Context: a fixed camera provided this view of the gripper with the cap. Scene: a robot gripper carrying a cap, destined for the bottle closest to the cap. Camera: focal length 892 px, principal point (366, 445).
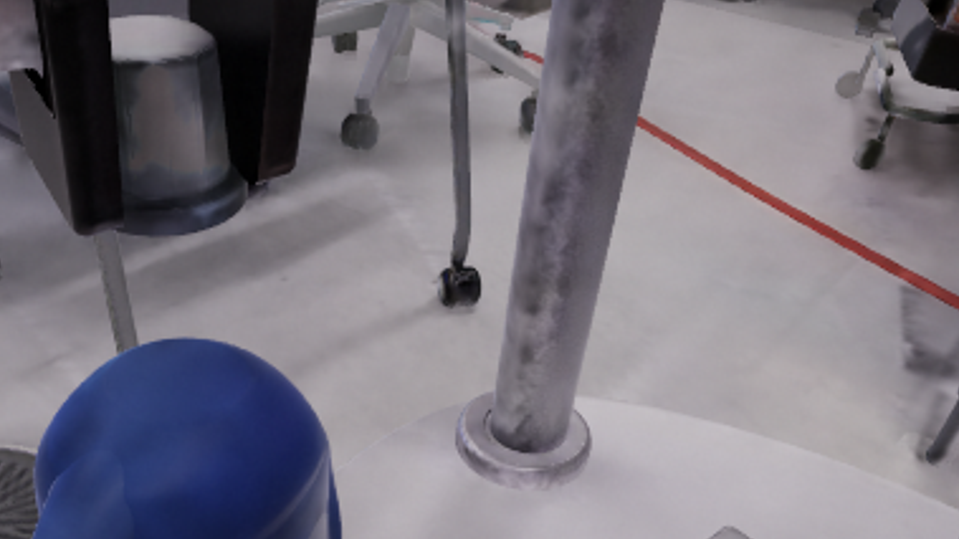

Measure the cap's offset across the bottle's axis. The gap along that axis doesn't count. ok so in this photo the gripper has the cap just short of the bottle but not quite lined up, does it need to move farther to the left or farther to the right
farther to the left
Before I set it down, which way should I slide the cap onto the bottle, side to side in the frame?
Left
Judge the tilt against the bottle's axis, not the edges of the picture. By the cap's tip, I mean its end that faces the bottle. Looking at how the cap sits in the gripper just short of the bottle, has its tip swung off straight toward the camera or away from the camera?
Its tip has swung 2° away from the camera.
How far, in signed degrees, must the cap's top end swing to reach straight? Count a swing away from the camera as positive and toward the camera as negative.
+2°
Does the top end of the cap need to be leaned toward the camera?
No
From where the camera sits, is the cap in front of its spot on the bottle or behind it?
behind
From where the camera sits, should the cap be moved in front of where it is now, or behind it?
in front
